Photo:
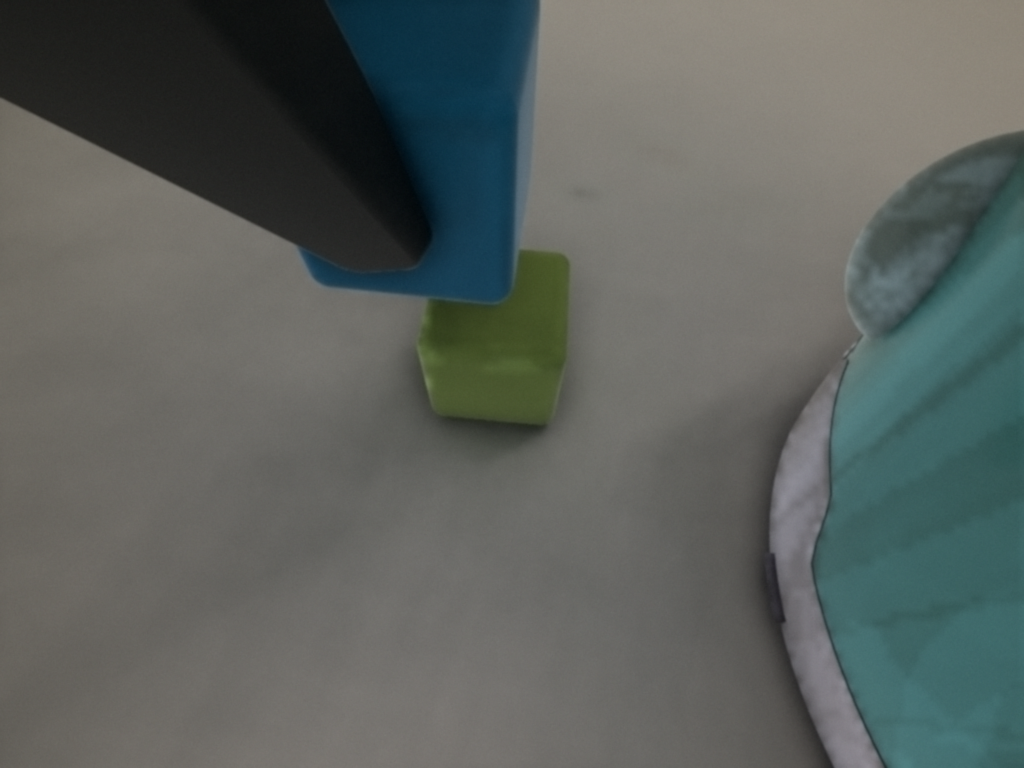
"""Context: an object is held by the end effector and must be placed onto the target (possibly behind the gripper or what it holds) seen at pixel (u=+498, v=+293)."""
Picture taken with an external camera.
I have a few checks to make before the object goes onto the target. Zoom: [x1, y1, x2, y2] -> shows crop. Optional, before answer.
[30, 0, 620, 590]
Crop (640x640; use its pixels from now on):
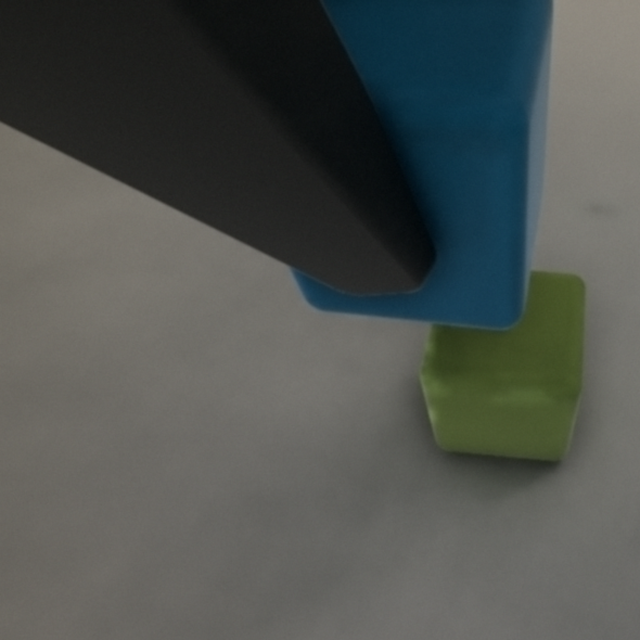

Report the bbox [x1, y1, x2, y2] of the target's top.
[418, 258, 585, 388]

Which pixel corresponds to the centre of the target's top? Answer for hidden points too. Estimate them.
(508, 318)

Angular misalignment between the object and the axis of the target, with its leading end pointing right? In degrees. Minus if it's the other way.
1

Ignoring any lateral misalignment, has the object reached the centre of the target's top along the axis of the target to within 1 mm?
no

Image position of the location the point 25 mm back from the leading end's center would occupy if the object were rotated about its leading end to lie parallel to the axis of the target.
(400, 30)

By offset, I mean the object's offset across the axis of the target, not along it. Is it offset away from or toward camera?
Toward

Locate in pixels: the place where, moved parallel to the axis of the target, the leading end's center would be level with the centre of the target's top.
(448, 341)

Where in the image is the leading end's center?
(434, 252)

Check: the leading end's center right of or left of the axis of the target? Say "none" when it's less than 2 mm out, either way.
left

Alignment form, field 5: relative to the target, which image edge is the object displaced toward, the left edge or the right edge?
Left edge

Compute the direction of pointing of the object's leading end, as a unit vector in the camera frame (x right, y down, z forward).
[-0.02, 0.50, 0.86]

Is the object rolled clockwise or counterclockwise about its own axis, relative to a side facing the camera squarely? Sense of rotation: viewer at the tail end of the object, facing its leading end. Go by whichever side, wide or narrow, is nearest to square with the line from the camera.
clockwise

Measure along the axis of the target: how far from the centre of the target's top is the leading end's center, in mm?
18 mm

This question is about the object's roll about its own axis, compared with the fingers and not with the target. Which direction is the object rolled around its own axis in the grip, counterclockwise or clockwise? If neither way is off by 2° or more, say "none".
counterclockwise

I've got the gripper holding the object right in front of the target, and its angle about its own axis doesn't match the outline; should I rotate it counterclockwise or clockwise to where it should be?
Rotate it 2° counterclockwise.

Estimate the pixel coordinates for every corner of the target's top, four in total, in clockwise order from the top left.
(446, 258), (585, 270), (580, 388), (418, 373)

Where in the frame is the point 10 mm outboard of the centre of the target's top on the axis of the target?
(508, 273)
